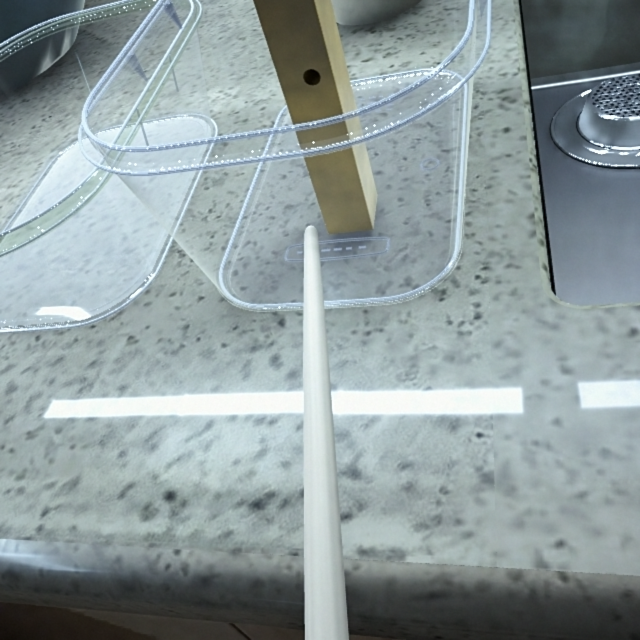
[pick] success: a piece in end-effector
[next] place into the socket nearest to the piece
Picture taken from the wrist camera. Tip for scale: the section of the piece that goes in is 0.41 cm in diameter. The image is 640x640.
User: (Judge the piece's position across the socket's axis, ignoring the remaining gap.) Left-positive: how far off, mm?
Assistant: -10.2 mm

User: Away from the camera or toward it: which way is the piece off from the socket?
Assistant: away

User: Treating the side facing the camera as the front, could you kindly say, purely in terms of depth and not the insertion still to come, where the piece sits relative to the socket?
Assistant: Behind it

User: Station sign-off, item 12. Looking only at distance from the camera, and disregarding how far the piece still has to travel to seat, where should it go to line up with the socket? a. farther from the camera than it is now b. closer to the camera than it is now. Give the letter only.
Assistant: b

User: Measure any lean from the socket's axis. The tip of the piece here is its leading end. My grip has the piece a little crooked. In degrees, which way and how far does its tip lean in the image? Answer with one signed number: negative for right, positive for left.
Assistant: 7°

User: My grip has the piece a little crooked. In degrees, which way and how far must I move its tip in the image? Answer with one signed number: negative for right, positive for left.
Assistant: -7°

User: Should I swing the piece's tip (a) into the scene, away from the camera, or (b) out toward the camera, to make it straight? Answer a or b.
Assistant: b

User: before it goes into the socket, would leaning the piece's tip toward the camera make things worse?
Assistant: no

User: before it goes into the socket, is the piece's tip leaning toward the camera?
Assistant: no
